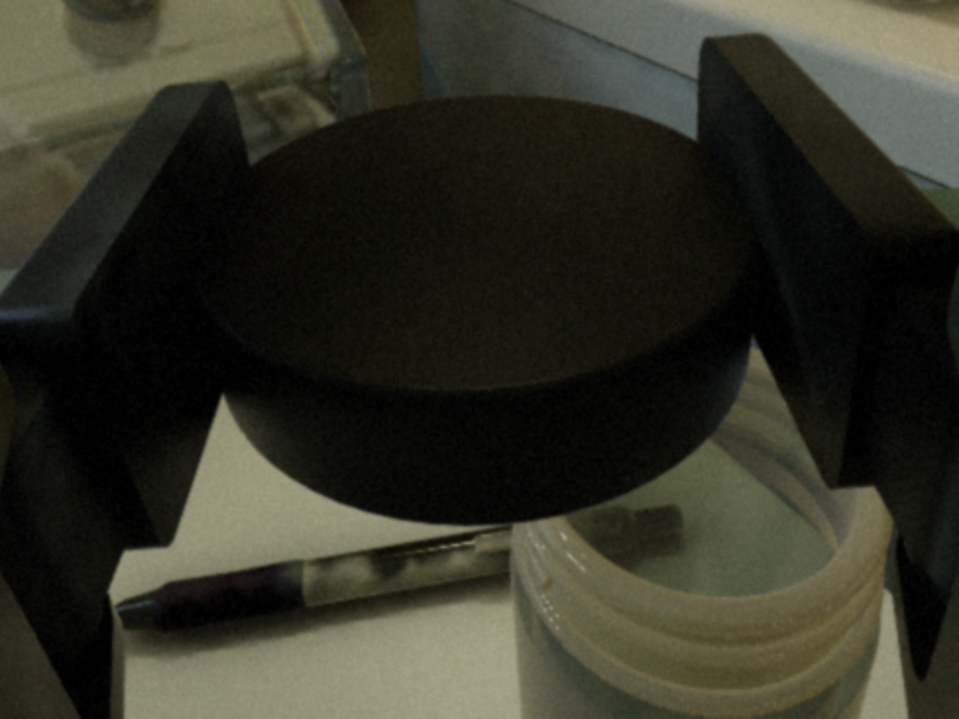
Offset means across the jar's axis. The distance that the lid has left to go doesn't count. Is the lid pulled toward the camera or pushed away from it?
pulled
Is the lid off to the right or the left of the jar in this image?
The left
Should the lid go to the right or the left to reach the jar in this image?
The right
